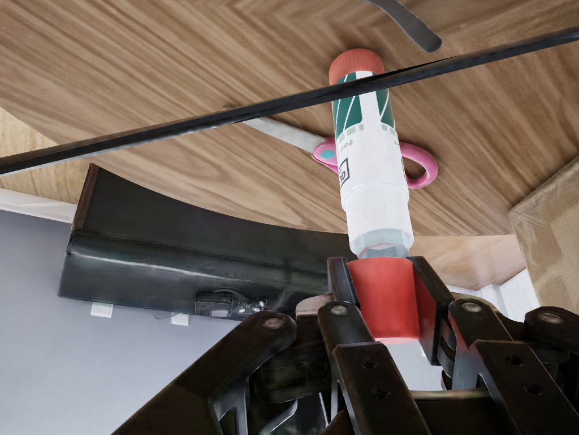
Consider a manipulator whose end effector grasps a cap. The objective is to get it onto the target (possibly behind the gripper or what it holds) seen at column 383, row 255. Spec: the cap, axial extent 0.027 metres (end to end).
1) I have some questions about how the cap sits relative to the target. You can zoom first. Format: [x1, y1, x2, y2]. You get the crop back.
[310, 200, 470, 360]
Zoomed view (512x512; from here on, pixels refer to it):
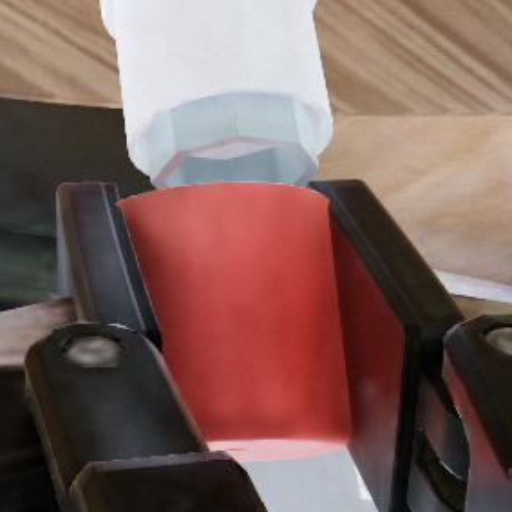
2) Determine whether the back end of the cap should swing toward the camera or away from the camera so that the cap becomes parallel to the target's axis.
toward
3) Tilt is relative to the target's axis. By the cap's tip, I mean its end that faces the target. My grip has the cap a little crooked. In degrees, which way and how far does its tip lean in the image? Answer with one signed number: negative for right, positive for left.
-2°
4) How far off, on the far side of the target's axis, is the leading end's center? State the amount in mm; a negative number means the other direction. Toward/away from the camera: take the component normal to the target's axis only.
3
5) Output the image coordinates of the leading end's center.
(213, 213)
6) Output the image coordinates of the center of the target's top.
(234, 176)
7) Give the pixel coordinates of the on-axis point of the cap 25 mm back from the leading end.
(233, 437)
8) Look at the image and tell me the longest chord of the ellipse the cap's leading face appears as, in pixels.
234 px
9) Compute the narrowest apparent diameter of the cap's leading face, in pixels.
59 px
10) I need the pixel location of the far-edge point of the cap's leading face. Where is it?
(218, 240)
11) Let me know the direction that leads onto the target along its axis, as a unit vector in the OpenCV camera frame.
[-0.02, -0.84, 0.54]
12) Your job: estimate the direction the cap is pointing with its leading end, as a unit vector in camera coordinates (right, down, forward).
[-0.02, -0.93, 0.36]
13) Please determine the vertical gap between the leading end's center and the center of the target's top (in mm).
3 mm
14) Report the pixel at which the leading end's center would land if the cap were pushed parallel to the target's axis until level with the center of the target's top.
(209, 190)
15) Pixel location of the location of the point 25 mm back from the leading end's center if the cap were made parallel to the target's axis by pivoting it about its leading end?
(242, 426)
